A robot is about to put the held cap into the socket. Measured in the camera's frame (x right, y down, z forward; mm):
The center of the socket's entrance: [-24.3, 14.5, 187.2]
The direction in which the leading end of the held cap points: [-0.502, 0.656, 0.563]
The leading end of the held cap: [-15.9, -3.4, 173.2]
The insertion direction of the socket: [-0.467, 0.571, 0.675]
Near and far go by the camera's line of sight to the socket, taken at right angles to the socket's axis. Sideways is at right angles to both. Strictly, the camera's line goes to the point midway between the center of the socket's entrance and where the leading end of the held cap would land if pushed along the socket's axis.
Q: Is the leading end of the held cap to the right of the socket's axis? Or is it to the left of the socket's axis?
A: Left
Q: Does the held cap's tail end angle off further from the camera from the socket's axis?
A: Yes
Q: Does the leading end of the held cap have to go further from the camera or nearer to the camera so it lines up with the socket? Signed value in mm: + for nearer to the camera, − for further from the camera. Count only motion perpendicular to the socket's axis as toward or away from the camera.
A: 3.1
